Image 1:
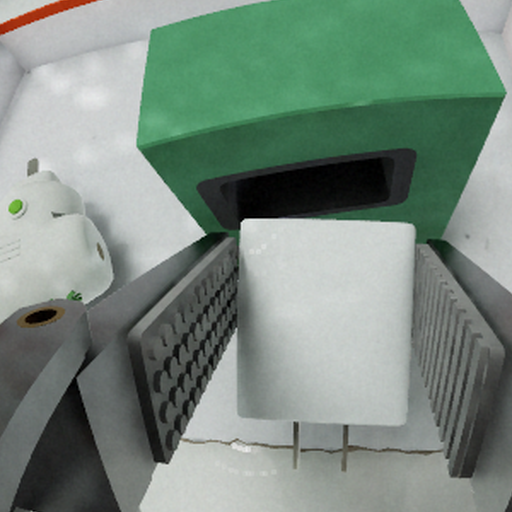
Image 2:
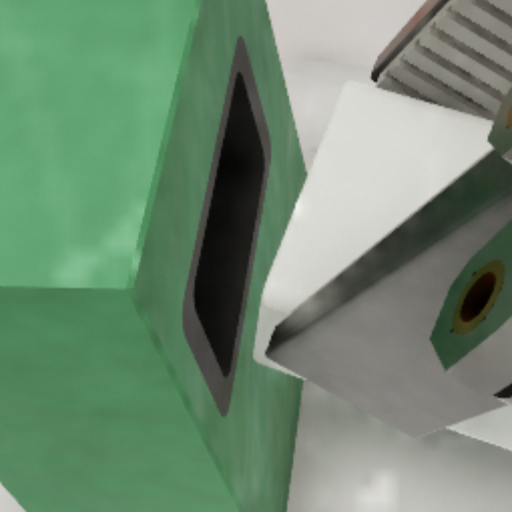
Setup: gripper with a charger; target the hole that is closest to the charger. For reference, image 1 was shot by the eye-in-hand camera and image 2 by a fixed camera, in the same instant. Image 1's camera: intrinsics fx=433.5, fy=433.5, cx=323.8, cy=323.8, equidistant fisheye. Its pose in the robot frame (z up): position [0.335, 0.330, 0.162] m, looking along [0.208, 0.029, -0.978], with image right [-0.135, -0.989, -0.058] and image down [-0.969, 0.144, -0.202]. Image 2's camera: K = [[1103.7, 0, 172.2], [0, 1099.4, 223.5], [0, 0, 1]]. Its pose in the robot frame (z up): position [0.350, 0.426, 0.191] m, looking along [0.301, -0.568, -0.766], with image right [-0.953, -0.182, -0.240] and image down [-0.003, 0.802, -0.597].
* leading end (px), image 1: x=329, y=226
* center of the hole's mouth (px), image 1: x=310, y=191
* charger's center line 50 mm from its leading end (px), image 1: x=321, y=422
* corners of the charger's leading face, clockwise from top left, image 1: x=238, y=217, x=417, y=222, x=404, y=236, x=257, y=231
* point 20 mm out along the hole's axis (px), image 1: x=320, y=265
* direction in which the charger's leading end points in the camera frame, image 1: [0.04, -1.00, -0.06]
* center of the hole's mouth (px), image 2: x=233, y=221
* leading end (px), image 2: x=298, y=218
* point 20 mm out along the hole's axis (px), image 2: x=370, y=221
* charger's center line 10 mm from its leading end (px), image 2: x=363, y=238
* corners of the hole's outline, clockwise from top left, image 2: x=238, y=62, x=266, y=160, x=227, y=385, x=190, y=300
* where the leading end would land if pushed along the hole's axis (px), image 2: x=241, y=217
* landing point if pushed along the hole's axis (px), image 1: x=324, y=196

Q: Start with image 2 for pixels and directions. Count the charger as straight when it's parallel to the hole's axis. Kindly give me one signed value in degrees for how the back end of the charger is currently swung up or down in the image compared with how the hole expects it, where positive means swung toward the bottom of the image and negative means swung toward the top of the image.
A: +17°

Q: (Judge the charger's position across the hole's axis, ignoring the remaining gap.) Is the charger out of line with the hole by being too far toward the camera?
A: No

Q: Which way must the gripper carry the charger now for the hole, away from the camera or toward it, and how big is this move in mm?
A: Toward the camera, 5.0 mm.

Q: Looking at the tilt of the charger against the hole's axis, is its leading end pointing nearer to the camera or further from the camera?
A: nearer

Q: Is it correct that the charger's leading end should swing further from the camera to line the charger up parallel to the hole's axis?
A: yes
